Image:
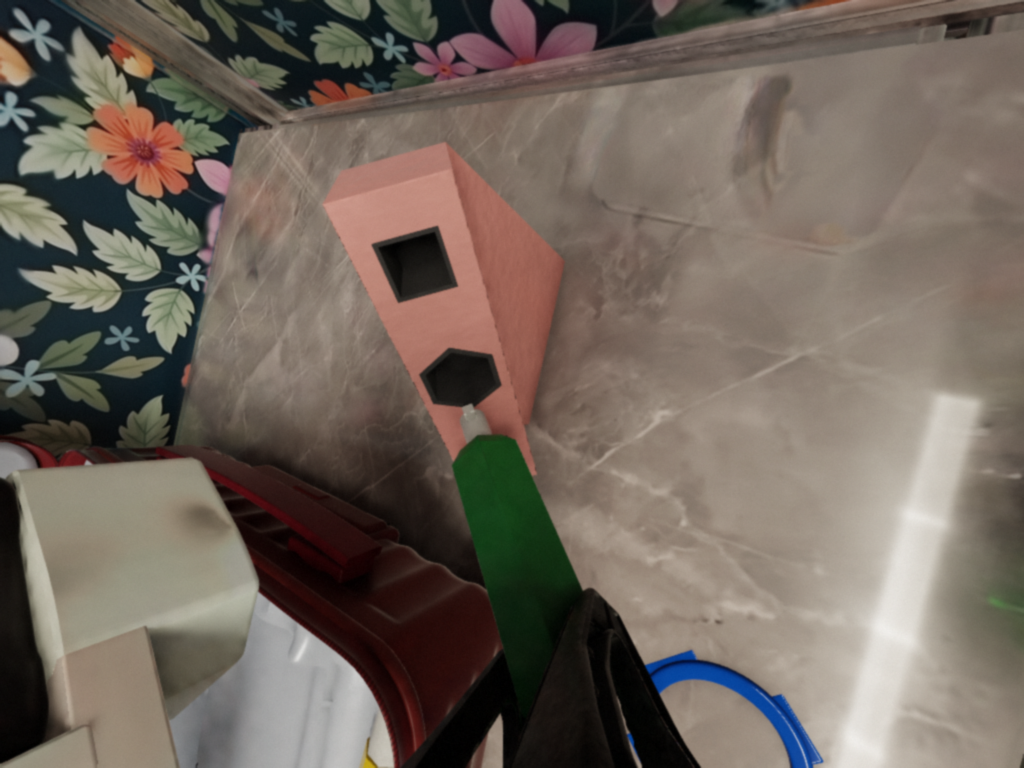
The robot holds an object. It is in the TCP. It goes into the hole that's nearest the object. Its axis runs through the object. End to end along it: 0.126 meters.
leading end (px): (472, 418)
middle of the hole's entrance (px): (461, 380)
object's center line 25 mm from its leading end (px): (487, 460)
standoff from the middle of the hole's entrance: 6 mm
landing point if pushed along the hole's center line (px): (470, 409)
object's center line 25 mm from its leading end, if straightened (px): (478, 460)
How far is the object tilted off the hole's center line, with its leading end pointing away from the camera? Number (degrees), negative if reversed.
-3
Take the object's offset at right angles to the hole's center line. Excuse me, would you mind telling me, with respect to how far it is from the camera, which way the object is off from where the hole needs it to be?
Too far from the camera
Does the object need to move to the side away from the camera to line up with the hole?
No
